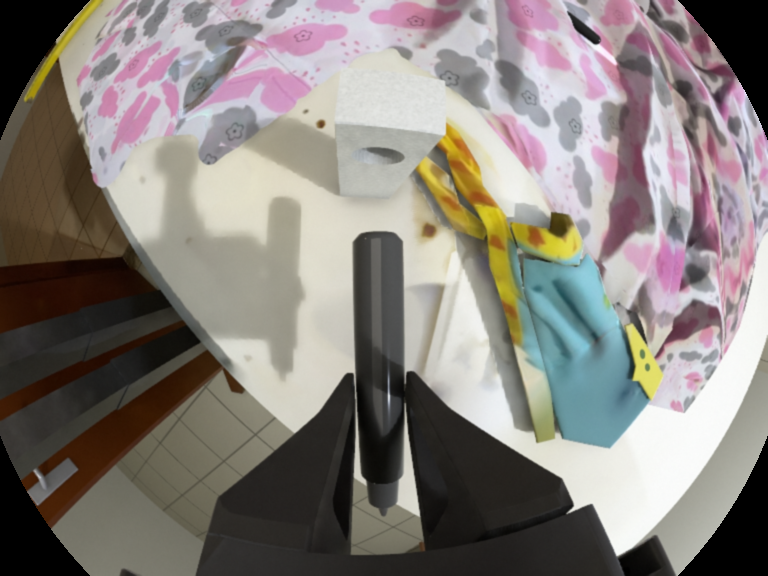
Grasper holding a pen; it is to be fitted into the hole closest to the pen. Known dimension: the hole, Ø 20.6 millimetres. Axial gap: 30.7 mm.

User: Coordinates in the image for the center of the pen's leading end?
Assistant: [377, 234]
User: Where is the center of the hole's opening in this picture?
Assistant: [377, 156]
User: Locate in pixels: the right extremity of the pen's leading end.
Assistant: [399, 234]
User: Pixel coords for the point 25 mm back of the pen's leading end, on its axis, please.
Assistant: [378, 300]
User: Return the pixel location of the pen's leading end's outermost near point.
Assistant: [377, 230]
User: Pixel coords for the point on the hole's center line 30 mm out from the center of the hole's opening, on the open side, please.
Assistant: [373, 232]
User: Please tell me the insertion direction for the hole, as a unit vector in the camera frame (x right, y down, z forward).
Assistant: [0.05, -0.99, -0.12]
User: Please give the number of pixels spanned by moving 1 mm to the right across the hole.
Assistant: 2.6
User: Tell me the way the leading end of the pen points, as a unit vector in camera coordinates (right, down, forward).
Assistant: [-0.02, -1.00, -0.02]
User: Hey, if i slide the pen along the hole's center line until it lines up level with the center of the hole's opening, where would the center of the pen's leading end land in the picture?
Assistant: [381, 157]
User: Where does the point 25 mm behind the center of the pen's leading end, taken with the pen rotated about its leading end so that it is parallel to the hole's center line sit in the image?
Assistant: [374, 300]
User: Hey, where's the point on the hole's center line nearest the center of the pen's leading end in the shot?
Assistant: [373, 234]
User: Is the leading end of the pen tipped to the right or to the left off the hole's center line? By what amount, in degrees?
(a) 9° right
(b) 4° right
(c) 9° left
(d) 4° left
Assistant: d
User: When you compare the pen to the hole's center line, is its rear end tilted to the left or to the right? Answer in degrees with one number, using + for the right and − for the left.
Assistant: 4
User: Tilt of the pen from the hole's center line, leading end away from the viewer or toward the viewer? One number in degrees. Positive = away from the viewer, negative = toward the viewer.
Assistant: 6
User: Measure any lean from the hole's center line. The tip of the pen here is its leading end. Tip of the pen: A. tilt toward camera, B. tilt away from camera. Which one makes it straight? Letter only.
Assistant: A
